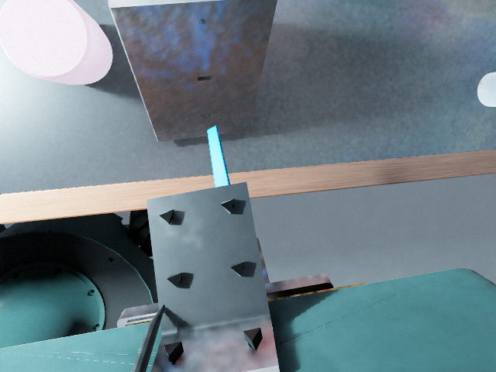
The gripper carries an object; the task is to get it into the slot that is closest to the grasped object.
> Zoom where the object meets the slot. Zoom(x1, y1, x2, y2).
zoom(150, 60, 300, 210)
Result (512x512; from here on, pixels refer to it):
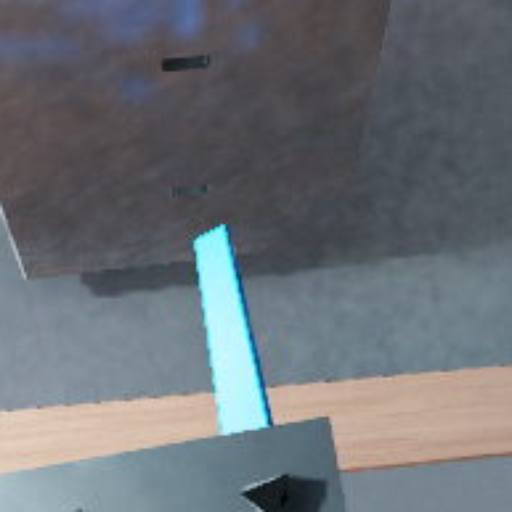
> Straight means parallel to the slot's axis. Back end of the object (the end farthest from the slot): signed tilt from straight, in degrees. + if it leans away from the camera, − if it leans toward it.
6°
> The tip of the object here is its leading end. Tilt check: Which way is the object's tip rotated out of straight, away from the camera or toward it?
The tip is rotated 6° toward the camera.
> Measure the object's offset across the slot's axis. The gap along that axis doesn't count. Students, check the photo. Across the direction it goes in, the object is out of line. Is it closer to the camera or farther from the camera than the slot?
Farther
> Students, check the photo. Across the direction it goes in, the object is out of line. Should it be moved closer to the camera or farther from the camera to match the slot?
Closer
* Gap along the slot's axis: 30 mm
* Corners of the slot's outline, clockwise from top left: (160,59), (210,55), (210,67), (161,72)
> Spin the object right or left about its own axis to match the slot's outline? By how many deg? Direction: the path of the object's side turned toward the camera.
26° right
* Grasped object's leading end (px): (211,230)
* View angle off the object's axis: 69°
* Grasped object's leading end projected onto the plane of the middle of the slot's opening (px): (186,76)
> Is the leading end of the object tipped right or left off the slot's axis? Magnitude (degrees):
1° left
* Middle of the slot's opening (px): (185,63)
